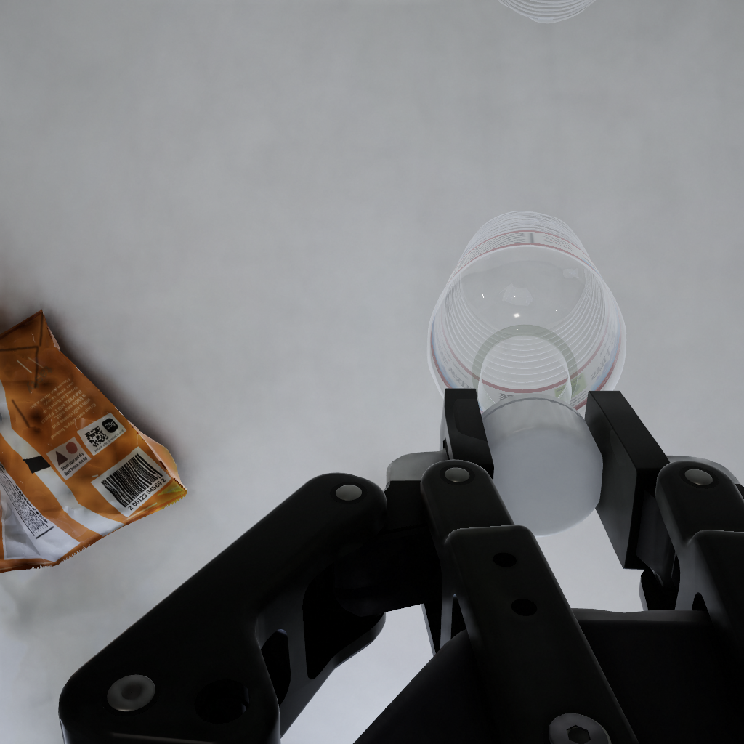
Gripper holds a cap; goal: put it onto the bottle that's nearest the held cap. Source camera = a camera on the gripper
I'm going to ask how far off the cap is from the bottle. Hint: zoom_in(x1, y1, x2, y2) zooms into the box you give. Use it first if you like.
zoom_in(390, 290, 660, 560)
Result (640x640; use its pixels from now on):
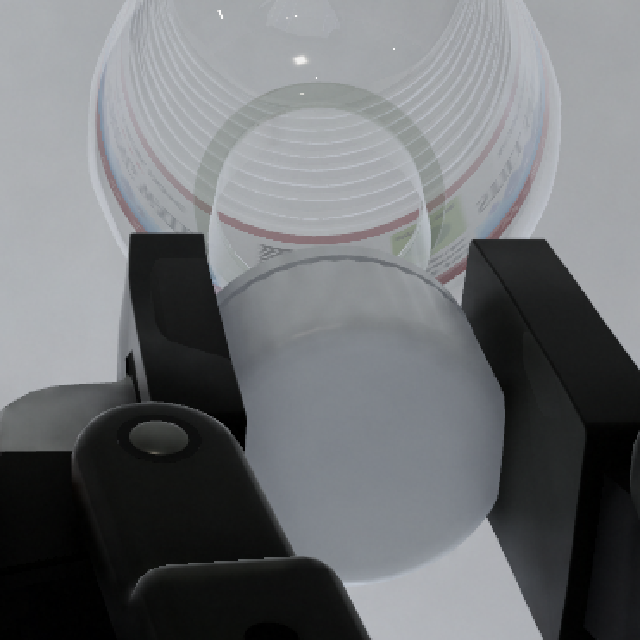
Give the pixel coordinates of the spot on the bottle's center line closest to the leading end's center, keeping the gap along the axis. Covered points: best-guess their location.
(321, 349)
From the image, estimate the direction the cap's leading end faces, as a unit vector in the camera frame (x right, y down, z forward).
[0.03, -0.37, 0.93]
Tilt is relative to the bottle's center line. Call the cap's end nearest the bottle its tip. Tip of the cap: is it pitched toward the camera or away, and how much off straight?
Toward, 5°
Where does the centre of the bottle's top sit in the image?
(317, 205)
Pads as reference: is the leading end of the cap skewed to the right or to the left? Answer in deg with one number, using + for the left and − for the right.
0
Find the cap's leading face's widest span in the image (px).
302 px
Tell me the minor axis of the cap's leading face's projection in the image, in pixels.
257 px
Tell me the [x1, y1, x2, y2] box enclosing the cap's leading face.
[178, 245, 477, 505]
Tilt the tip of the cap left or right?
Right
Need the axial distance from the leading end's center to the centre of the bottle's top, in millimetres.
46.2 mm
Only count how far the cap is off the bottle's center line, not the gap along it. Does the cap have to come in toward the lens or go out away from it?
in
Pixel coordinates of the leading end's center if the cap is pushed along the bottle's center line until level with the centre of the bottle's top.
(322, 229)
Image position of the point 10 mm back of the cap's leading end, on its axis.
(345, 431)
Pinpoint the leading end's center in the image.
(326, 379)
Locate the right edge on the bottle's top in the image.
(446, 201)
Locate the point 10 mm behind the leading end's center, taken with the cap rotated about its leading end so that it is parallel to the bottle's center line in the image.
(328, 422)
